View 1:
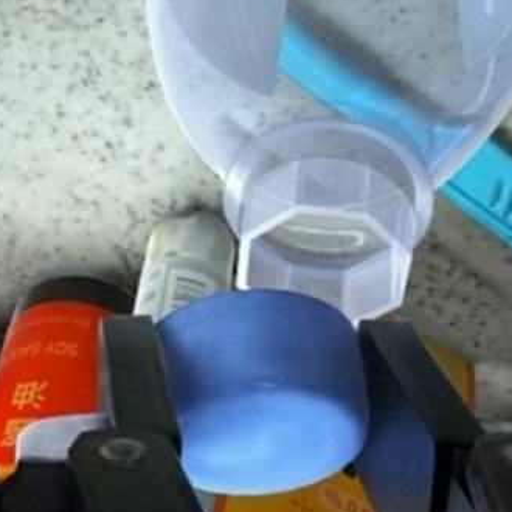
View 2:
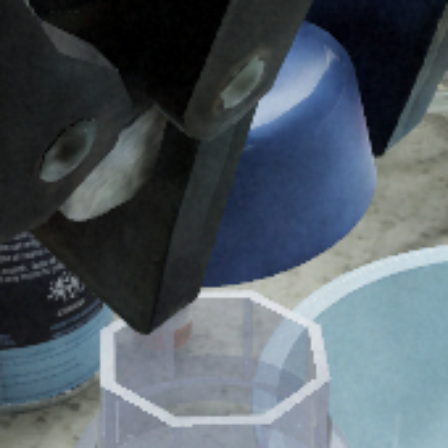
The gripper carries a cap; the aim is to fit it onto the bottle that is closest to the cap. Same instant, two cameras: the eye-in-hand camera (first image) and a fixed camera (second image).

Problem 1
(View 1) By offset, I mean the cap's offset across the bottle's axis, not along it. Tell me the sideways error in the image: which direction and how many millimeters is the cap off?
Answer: Left, 10 mm
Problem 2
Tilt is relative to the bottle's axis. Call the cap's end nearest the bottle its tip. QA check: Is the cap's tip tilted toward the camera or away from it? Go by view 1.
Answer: The tip is tilted 8° toward the camera.
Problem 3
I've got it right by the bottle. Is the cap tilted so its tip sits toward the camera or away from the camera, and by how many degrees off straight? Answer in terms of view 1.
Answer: Tip toward the camera, 8°
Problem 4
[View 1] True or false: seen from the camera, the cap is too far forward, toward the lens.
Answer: False
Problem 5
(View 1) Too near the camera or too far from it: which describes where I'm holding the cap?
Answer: Too far from it.
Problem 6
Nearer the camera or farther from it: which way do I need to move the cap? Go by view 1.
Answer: Nearer the camera.
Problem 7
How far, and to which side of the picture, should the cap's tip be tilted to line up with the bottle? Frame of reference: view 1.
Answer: 11° to the right
